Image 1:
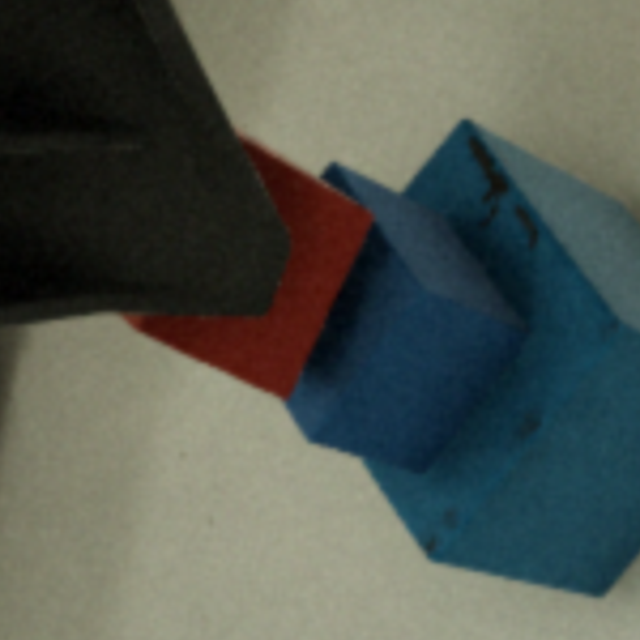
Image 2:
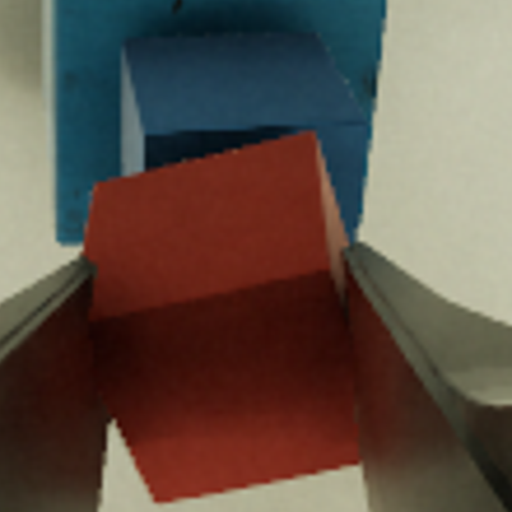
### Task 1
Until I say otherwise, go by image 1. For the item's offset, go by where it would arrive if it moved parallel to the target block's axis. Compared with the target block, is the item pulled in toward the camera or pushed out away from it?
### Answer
Pushed out
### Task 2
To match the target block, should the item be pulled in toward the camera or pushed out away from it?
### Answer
Pulled in
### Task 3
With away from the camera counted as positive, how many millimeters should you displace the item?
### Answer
-3.1 mm
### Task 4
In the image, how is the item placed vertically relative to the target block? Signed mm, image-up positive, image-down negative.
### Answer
+1.3 mm
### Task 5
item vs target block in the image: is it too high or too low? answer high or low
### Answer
high
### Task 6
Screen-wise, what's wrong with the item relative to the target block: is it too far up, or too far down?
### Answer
It's too far up on the screen.
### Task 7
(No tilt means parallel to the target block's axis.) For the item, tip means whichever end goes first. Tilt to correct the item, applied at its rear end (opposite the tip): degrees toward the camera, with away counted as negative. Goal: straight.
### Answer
9°
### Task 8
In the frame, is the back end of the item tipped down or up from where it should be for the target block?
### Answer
up
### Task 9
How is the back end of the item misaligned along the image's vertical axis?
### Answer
Tilted up
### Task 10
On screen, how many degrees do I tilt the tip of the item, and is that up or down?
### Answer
4°, up
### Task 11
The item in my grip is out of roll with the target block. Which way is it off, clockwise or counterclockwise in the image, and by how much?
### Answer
Counterclockwise, by 18°.
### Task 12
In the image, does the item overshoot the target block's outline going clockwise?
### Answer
No.
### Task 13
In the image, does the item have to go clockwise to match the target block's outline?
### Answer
Yes.
